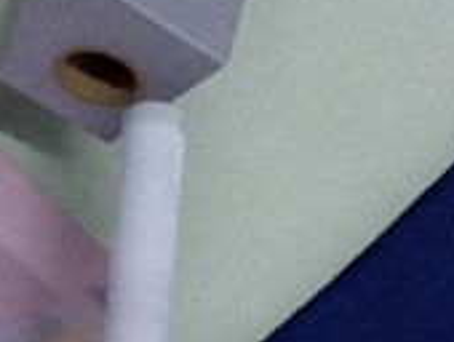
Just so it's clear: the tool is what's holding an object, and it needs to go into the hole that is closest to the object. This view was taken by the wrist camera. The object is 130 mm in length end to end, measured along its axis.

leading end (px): (155, 109)
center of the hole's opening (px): (98, 77)
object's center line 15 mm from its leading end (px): (145, 229)
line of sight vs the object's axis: 64.9 deg
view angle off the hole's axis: 55.1 deg
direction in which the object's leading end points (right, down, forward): [0.08, -0.96, 0.25]
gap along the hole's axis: 3 mm
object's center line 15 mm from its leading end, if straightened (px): (125, 217)
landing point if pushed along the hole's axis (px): (160, 90)

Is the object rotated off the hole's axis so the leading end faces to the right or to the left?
left

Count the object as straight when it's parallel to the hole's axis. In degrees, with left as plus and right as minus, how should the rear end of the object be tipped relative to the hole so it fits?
+10.1°

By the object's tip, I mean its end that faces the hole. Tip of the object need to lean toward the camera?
No
